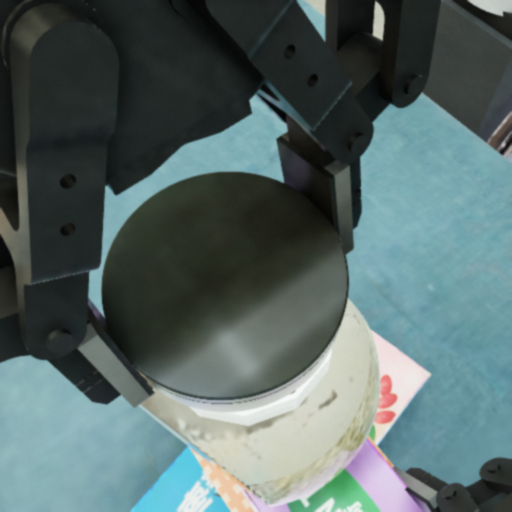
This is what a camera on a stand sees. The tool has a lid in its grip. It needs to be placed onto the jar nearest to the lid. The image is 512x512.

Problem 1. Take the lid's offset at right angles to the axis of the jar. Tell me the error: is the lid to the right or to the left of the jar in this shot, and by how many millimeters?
To the left, 2 millimeters

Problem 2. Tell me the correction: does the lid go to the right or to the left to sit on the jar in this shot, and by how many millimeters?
To the right, 2 millimeters

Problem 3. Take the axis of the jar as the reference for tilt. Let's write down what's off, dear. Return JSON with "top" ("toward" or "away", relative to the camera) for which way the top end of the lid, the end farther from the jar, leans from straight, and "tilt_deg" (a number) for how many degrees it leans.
{"top": "toward", "tilt_deg": 4}

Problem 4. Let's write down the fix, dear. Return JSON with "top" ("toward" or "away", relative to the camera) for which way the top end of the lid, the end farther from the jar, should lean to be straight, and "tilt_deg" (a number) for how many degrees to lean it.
{"top": "away", "tilt_deg": 4}

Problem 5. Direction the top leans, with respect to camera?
Toward the camera.

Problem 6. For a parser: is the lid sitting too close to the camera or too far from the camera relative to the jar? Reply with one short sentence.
It is too far from the camera.

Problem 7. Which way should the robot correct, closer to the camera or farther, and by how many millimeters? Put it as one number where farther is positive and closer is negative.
-3 mm
